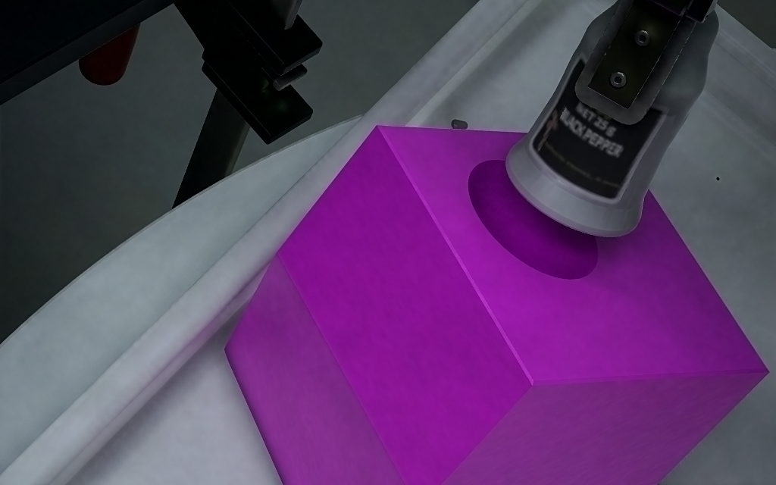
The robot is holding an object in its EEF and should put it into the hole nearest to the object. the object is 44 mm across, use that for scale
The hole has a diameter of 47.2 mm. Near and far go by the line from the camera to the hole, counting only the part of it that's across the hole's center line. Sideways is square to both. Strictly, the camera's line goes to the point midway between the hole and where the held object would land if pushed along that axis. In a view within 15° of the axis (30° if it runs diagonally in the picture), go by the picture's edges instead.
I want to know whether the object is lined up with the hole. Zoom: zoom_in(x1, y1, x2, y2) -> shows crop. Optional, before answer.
zoom_in(390, 60, 670, 340)
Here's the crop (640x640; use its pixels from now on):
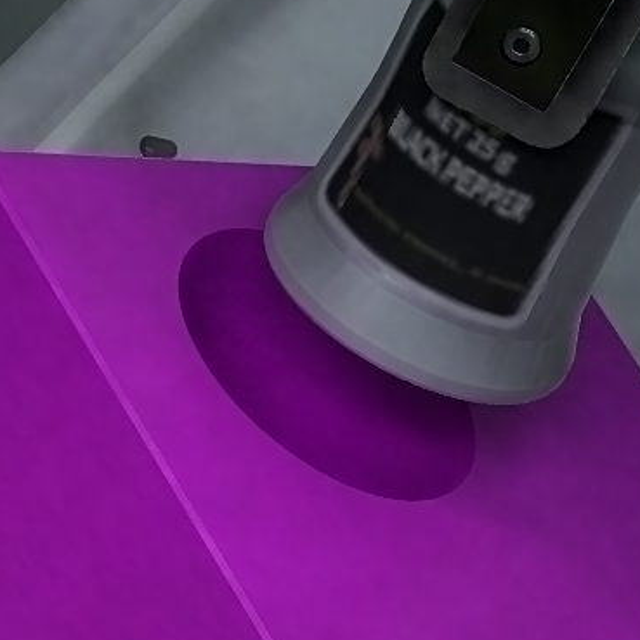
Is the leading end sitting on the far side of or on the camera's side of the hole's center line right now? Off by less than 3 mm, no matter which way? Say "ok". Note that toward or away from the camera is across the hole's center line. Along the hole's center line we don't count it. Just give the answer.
Far side
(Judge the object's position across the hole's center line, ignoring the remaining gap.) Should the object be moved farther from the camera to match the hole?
No
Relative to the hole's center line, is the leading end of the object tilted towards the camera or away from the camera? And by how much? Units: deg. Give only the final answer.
Towards, 3°
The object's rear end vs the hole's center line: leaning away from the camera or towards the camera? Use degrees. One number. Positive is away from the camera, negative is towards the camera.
3
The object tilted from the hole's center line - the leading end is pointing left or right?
Right
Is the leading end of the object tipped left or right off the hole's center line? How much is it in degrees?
Right, 11°
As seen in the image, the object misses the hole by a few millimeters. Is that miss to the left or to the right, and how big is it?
To the right, 3.2 mm
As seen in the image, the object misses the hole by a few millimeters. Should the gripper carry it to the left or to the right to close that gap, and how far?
To the left, 3.2 mm
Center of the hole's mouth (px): (328, 362)
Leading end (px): (413, 302)
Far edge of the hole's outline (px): (387, 295)
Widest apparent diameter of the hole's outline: 360 px
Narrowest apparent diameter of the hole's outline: 183 px
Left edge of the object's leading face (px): (270, 216)
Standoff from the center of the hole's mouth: 12.7 mm
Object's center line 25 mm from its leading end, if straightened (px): (524, 175)
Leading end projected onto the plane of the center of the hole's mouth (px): (358, 365)
